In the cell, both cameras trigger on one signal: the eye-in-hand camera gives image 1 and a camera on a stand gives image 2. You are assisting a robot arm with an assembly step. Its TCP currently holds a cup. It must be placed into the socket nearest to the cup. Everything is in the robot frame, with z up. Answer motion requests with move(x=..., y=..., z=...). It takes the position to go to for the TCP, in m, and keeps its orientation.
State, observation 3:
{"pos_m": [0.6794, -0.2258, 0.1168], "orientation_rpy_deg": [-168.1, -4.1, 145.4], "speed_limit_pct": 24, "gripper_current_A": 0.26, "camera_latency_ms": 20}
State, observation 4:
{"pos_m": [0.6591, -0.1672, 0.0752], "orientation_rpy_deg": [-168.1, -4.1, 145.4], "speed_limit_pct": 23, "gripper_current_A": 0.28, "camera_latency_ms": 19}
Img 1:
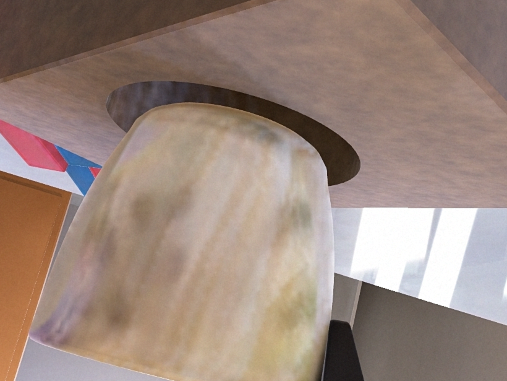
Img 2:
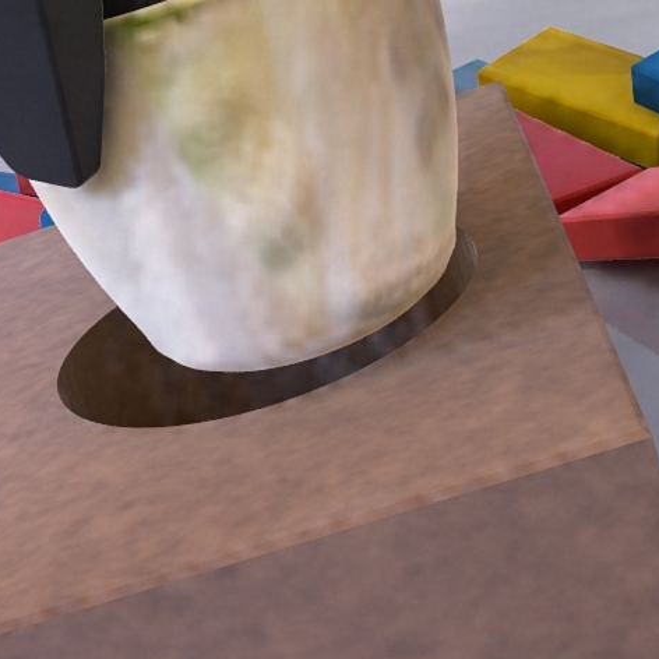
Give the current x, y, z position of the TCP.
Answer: [0.6591, -0.1672, 0.0752]
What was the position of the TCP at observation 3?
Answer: [0.6794, -0.2258, 0.1168]
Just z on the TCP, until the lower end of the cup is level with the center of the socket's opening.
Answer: move(x=0.6591, y=-0.1672, z=0.0733)
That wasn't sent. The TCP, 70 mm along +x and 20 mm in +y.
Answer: move(x=0.7291, y=-0.1472, z=0.0752)
